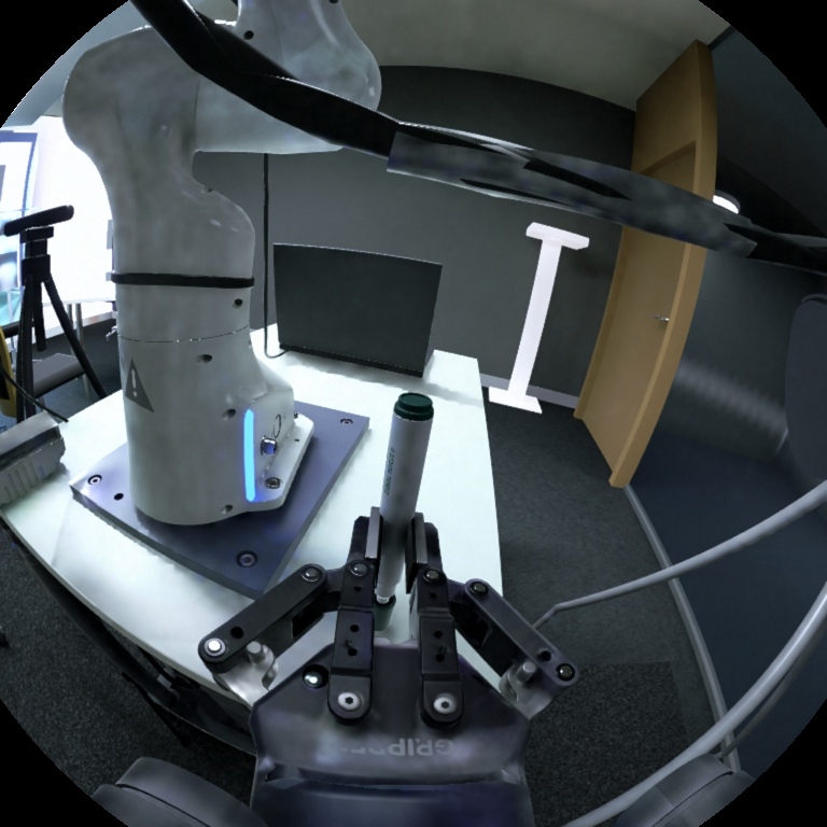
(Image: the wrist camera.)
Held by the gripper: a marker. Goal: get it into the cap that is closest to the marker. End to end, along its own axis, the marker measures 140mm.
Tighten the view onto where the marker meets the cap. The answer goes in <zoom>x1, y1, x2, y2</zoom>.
<zoom>320, 540, 430, 650</zoom>
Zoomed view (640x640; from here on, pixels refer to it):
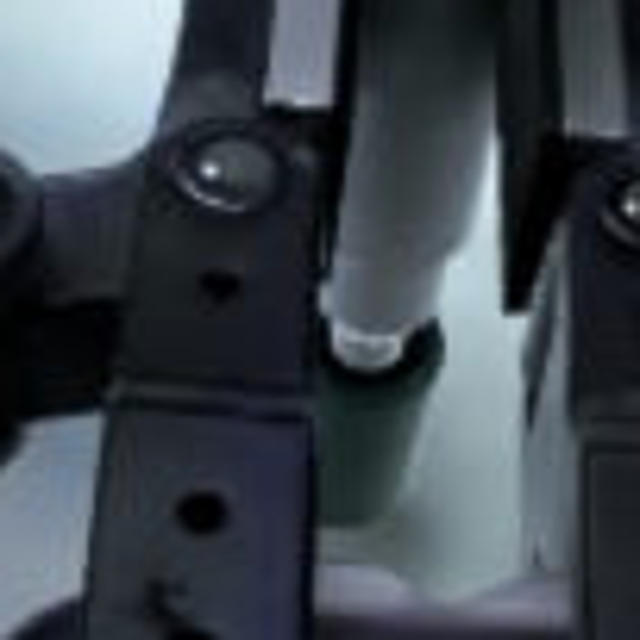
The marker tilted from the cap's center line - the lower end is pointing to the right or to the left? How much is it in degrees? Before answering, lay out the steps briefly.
Lower end at (363, 364)
50 mm back along its center line: (411, 76)
If it were straight, that would be at (418, 77)
The difference has a component of 6.8 px to the left
At about 10.88 px/mm, that's 6.8 / 10.88 = 0.6 mm
Its upper end leans asin(0.6 / 50) = 1° that way, so its lower end points to the right
So: 1° right
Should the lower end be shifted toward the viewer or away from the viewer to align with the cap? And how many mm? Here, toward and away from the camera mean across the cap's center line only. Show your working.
Lower end at (363, 364), cap at (368, 337)
Gap along the axis ≈ 3.5 mm
Pushed straight in, it lands at (360, 380)
Its miss has a component of 43.2 px toward the viewer
Scale that way ≈ 7.06 px/mm
Offset = 43.2 / 7.06 = 6.1 mm
So: 6.1 mm away
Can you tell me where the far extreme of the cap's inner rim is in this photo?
(377, 290)
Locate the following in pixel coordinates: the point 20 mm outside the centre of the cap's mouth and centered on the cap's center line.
(388, 236)
